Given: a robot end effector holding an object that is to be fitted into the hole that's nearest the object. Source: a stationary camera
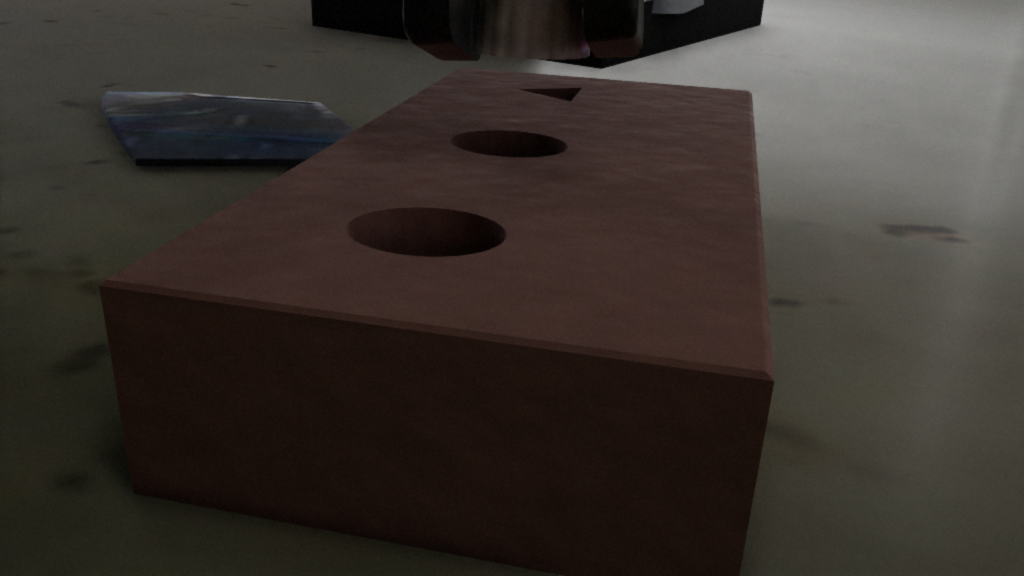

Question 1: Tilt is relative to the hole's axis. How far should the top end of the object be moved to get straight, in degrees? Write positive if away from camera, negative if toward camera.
-2°
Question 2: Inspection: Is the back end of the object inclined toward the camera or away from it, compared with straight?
The back end is inclined 2° away from the camera.
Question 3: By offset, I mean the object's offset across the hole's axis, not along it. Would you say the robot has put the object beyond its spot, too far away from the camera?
No
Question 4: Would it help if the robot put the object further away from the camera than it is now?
Yes
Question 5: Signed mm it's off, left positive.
-2.5 mm
